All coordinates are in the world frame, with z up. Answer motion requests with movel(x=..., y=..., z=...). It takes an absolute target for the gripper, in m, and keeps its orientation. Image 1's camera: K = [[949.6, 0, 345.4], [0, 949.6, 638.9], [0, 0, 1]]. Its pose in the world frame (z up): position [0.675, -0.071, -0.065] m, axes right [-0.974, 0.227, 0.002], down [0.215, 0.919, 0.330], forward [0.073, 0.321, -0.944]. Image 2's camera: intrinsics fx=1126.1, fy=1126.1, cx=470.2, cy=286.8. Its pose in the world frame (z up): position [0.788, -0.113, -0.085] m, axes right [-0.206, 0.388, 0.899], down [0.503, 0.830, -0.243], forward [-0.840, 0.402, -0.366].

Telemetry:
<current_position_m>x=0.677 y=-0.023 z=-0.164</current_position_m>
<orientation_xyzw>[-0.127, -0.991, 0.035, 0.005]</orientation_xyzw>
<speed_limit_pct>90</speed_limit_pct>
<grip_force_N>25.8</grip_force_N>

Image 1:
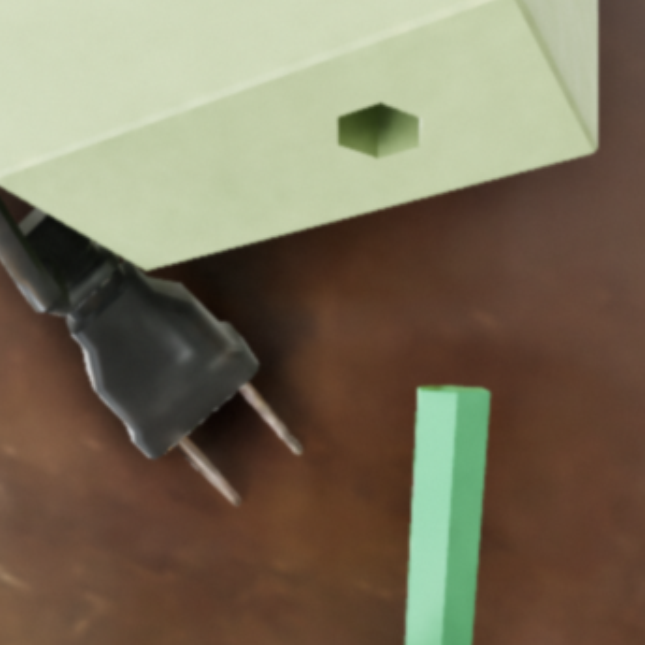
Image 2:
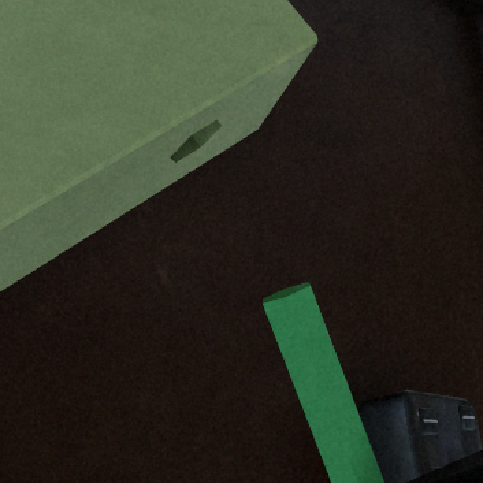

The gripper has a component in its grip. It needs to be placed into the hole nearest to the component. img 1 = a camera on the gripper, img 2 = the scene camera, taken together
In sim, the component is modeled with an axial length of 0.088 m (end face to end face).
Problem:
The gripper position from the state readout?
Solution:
x=0.677 y=-0.023 z=-0.164

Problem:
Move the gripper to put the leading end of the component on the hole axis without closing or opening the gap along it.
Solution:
movel(x=0.684, y=-0.028, z=-0.156)
